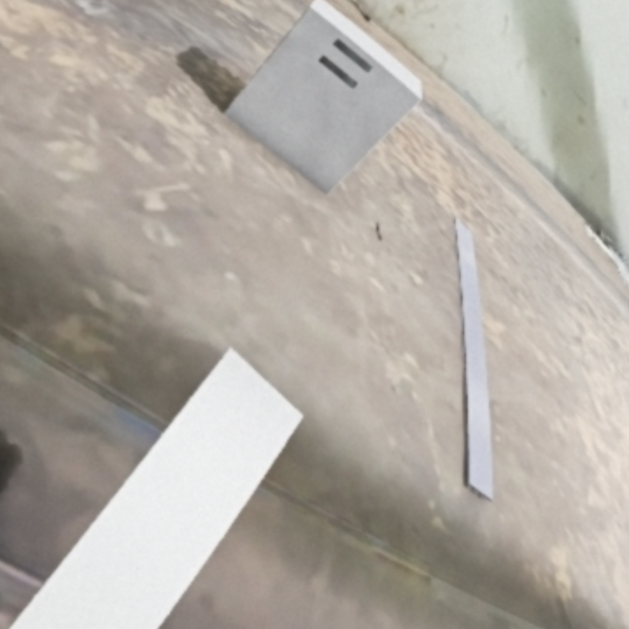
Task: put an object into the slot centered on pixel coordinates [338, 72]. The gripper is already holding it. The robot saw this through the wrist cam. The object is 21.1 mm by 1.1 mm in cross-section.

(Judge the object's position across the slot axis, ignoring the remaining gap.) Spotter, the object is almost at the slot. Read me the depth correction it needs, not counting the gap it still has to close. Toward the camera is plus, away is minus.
-11.5 mm

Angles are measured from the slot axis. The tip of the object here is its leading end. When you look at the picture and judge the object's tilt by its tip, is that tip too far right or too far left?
The tip is too far right.

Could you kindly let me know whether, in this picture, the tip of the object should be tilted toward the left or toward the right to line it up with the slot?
The tip should be tilted toward the left.

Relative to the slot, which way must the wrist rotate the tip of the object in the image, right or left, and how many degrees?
Left, 15 degrees

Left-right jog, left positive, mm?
8.6 mm

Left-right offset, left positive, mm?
-8.6 mm

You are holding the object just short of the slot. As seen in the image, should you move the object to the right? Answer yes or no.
No

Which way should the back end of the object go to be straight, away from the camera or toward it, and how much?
Toward the camera, 15 degrees.
